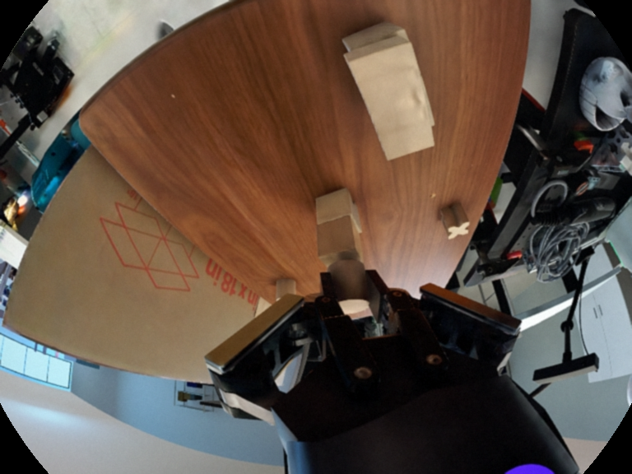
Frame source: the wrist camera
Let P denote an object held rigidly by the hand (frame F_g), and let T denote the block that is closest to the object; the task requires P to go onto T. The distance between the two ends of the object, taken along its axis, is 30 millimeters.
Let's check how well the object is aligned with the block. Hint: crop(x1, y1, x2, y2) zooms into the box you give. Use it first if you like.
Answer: crop(300, 220, 400, 320)
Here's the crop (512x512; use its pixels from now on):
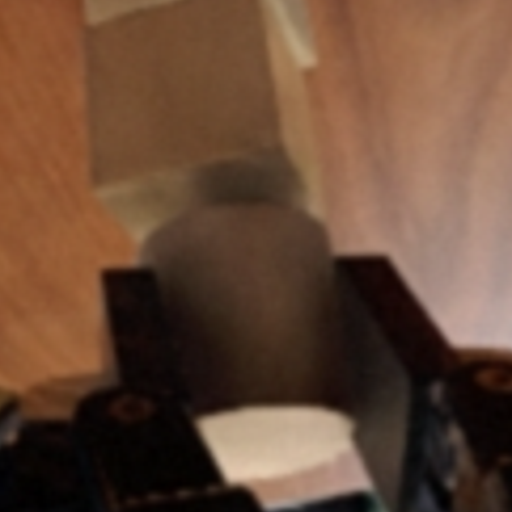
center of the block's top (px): x=215, y=211
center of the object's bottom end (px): x=233, y=252
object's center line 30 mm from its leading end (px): x=256, y=446
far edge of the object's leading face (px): x=237, y=296
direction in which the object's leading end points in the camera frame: [-0.05, -0.80, 0.60]
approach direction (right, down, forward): [-0.05, -0.83, 0.56]
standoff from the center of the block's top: 8.3 mm
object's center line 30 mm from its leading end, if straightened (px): x=256, y=449
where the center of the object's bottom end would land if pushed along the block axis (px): x=226, y=202

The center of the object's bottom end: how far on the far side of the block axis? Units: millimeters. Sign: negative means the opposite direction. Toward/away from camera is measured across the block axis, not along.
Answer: -2.6

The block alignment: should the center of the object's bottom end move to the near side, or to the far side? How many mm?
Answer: far side, 2.6 mm

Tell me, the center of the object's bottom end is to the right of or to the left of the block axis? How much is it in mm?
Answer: right, 1.8 mm

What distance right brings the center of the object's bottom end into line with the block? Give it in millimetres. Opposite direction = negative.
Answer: -1.8

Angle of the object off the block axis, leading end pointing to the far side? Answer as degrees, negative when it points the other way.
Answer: +3

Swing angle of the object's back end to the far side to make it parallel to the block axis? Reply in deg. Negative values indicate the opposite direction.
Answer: +3
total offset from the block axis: 3.1 mm
